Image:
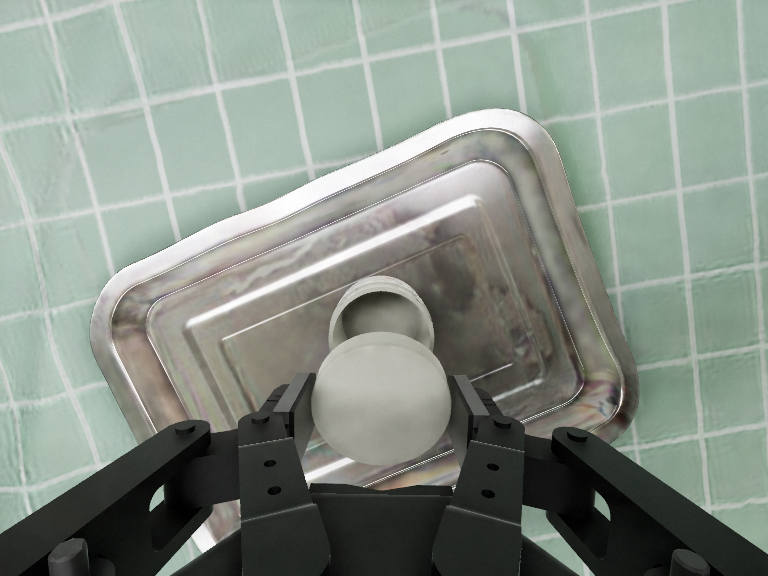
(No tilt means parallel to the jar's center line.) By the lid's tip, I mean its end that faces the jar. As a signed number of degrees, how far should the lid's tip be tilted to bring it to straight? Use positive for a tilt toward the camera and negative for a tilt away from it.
-10.9°

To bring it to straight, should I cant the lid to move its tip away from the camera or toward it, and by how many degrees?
Tip away from the camera, 10.9°

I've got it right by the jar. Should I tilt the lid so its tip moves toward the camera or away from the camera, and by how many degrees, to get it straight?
Tip away from the camera, 10.9°

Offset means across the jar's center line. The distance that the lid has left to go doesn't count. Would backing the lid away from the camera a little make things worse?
Yes
